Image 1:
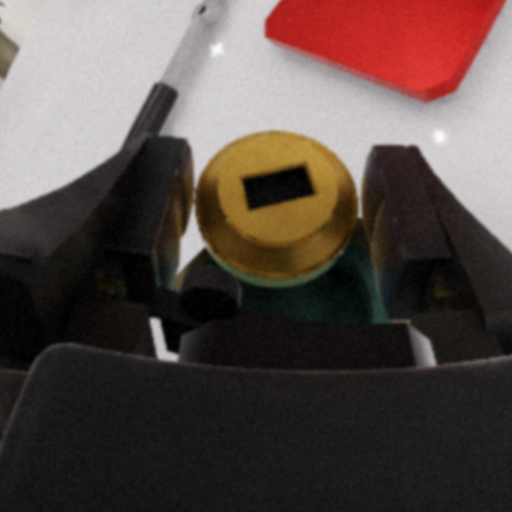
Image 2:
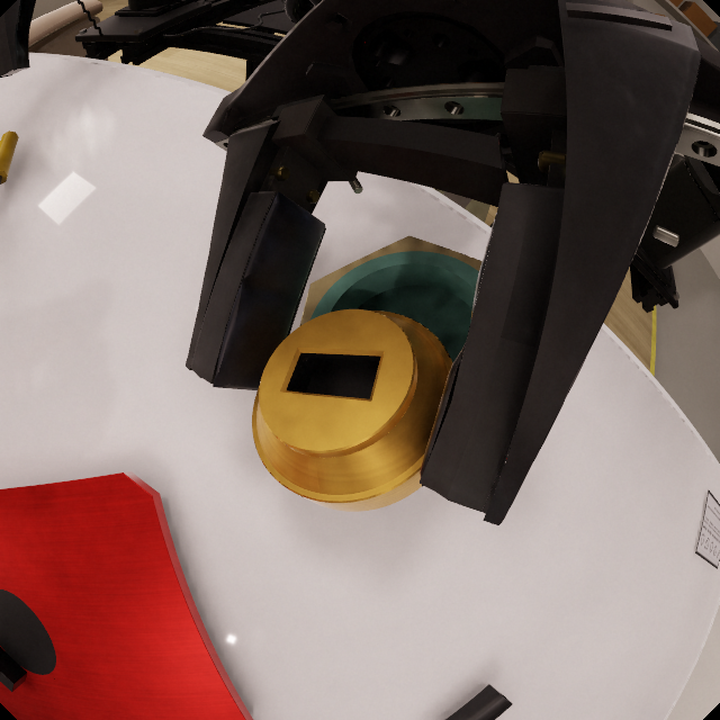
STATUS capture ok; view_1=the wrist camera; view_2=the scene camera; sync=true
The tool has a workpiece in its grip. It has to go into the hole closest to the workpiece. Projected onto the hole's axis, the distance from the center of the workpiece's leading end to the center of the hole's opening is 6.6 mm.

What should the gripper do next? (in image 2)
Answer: Swing the workpiece's back end 8 degrees toward the viewer, pivoting on its leading end. Move the workpiece 18 mm to the right and 20 mm away from the viewer. Then push it straight in.
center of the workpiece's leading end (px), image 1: (275, 212)
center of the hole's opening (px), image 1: (287, 311)
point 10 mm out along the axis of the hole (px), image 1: (286, 300)
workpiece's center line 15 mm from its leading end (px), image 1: (277, 189)
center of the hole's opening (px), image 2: (403, 326)
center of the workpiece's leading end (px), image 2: (359, 413)
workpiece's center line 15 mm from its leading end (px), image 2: (334, 377)
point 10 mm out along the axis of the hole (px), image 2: (397, 303)
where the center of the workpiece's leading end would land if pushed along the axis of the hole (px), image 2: (366, 421)
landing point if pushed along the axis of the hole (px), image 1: (277, 223)

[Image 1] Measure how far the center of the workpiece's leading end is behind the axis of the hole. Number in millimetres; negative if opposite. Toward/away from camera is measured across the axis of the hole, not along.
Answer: 27

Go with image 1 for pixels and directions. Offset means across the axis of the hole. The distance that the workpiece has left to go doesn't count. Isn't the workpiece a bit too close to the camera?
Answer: No
